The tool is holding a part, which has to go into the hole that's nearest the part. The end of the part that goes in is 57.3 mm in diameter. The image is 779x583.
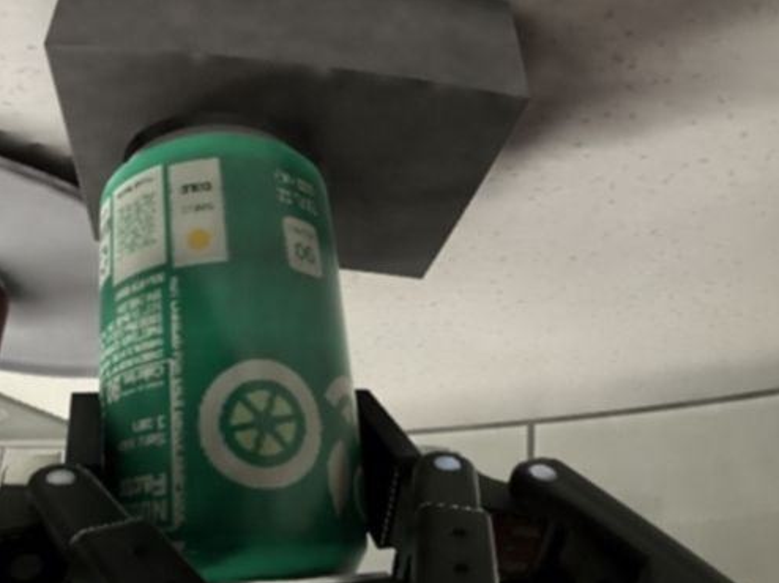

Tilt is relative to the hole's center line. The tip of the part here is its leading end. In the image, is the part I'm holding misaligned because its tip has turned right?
No
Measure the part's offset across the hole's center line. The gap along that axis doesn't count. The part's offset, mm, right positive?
-3.7 mm
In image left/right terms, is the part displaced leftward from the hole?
Yes
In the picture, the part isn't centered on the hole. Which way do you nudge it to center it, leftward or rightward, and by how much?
Rightward, 3.7 mm
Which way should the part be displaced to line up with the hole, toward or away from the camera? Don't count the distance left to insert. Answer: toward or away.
away
